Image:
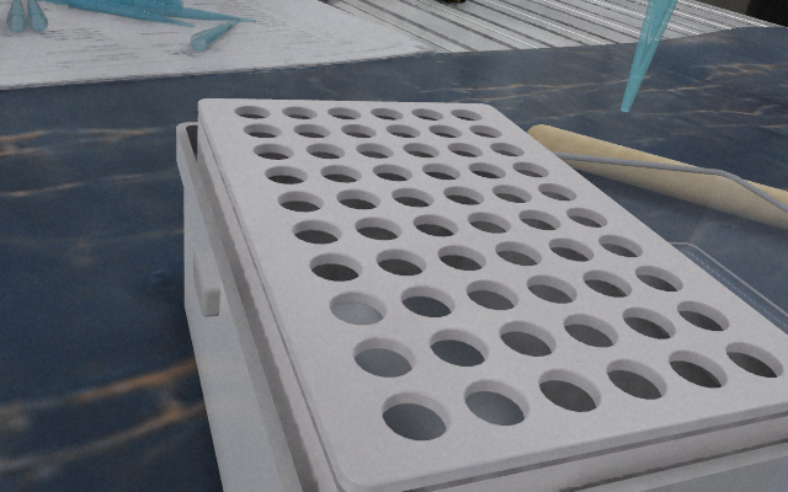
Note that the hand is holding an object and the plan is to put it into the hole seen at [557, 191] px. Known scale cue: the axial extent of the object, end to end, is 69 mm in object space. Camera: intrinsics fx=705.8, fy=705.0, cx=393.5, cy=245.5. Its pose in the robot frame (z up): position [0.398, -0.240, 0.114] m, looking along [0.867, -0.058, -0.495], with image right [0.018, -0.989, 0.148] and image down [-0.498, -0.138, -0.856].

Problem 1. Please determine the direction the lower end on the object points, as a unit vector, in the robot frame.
[0.03, 0.01, -1.00]
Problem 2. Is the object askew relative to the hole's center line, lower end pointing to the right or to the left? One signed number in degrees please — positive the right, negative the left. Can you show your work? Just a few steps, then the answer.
Lower end at (624, 110)
10 mm back along its center line: (643, 56)
If it were straight, that would be at (642, 56)
The difference has a component of 1.0 px to the right
At about 5.91 px/mm, that's 1.0 / 5.91 = 0.2 mm
Its tail end leans asin(0.2 / 10) = 1° that way, so its lower end points to the left
Final answer: -1
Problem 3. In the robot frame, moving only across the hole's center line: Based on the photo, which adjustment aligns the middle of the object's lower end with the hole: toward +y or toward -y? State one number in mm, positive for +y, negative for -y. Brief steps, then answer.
Move to the right ≈ -7.5 mm, along [-0.32, -0.95, 0.00]
Move away from the viewer ≈ 1.9 mm, along [0.95, -0.32, 0.00]
y: -7.5 × -0.95 + 1.9 × -0.32 = 6.5 mm
Final answer: +6.5
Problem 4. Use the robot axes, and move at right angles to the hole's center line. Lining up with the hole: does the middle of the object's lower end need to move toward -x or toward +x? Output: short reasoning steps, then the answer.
Move to the right ≈ -7.5 mm, along [-0.32, -0.95, 0.00]
Move away from the viewer ≈ 1.9 mm, along [0.95, -0.32, 0.00]
x: -7.5 × -0.32 + 1.9 × 0.95 = 4.2 mm
Final answer: +x
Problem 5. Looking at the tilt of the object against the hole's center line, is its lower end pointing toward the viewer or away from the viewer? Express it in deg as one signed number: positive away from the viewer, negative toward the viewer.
+2
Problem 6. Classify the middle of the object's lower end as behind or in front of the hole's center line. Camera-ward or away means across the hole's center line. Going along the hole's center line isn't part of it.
in front
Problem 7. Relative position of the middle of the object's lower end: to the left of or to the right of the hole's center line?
right
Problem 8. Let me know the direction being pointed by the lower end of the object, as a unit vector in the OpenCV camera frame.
[-0.15, 0.84, 0.52]
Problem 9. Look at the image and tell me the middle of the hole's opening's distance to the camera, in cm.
14.6 cm
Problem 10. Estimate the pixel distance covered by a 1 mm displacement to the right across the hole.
5.1
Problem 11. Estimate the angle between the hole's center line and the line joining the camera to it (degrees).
67
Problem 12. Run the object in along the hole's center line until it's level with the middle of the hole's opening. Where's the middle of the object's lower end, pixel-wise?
(593, 205)
